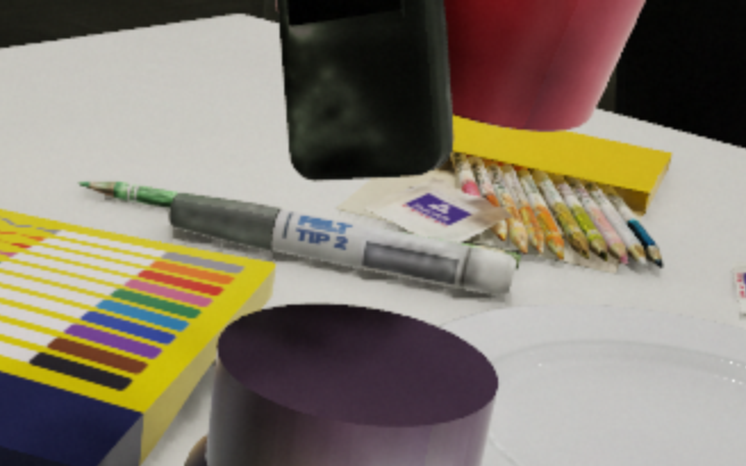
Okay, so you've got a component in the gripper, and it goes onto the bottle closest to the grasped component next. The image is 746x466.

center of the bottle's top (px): [358, 358]
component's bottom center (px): [433, 53]
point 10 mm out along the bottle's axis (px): [368, 295]
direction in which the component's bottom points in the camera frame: [-0.29, 0.79, 0.54]
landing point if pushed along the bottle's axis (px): [392, 298]
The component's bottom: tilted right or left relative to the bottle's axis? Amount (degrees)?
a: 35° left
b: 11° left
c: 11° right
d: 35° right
b
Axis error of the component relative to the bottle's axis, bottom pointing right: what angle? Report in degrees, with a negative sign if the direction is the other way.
-11
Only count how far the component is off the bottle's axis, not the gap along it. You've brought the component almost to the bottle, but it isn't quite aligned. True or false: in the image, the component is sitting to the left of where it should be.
False
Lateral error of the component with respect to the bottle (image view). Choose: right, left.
Right
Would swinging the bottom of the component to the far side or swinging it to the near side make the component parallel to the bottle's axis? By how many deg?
4° to the near side
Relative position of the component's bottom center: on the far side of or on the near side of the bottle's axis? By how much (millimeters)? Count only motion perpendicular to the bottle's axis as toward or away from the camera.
27 mm to the far side
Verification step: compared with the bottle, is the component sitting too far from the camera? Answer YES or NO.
YES
